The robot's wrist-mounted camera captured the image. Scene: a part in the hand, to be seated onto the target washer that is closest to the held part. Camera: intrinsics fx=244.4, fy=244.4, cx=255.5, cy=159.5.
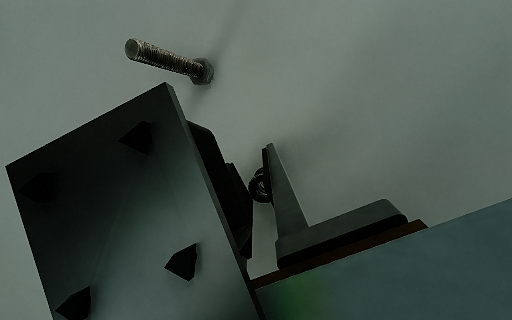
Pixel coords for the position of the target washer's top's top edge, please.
[267, 166]

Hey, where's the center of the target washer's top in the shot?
[267, 181]

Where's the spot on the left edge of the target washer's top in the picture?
[252, 180]

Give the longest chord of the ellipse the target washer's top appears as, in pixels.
31

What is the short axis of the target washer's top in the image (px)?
28

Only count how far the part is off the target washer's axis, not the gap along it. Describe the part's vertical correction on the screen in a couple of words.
Move it up

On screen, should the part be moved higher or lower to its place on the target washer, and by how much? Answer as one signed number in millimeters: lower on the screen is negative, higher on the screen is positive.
+2 mm

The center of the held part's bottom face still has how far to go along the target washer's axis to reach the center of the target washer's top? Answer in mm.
5 mm

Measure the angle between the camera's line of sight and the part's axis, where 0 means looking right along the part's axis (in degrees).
25.6

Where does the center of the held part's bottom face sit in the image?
[264, 187]

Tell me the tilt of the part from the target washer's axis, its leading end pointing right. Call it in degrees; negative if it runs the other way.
-18.7

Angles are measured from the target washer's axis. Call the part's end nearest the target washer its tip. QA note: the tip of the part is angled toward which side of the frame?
Left

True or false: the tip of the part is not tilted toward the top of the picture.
False

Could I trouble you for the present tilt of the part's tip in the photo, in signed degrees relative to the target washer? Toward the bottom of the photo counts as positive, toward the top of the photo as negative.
-9.7°

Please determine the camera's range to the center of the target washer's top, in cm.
15.6 cm

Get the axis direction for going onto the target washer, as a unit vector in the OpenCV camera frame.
[0.33, -0.15, 0.93]

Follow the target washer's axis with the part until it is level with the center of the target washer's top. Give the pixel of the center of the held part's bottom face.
[266, 185]

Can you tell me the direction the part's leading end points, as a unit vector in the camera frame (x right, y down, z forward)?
[0.01, -0.33, 0.94]

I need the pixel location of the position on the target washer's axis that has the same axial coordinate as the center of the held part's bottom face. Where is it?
[264, 183]
